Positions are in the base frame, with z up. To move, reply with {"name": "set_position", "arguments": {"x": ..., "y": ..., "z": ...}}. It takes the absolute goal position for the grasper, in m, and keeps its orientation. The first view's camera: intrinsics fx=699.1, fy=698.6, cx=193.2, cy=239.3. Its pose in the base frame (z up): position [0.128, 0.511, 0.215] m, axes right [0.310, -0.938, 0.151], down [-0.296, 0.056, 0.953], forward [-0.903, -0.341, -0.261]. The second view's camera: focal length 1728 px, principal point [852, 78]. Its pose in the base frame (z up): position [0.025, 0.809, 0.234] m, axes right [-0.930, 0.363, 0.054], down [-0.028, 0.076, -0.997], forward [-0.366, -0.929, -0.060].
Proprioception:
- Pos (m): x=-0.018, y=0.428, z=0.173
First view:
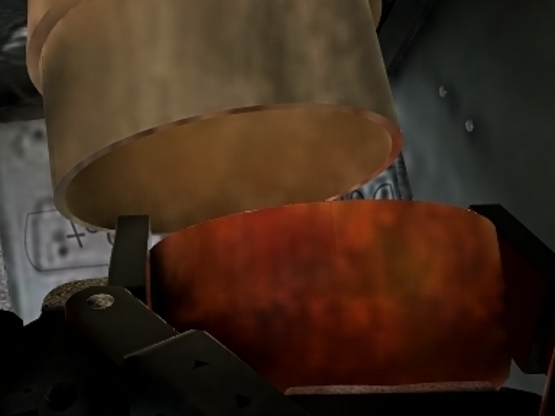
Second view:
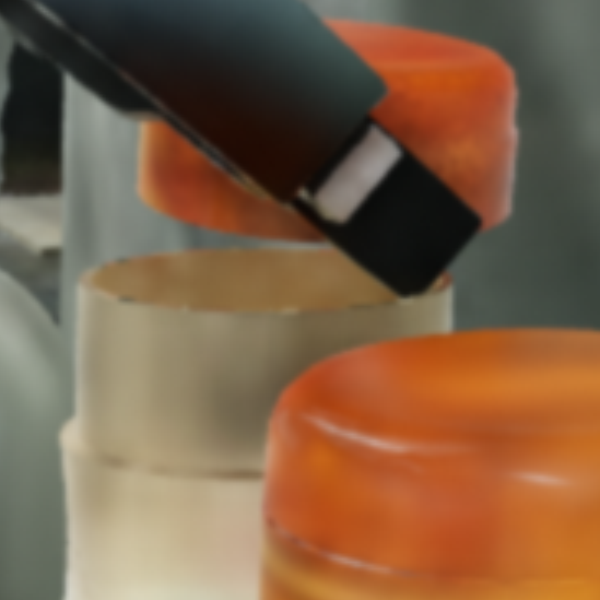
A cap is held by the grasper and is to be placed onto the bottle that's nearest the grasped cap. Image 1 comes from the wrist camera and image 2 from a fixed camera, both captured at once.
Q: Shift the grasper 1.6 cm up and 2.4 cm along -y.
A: {"name": "set_position", "arguments": {"x": -0.018, "y": 0.404, "z": 0.189}}
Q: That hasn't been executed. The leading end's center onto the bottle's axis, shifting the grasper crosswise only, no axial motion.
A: {"name": "set_position", "arguments": {"x": -0.006, "y": 0.452, "z": 0.173}}
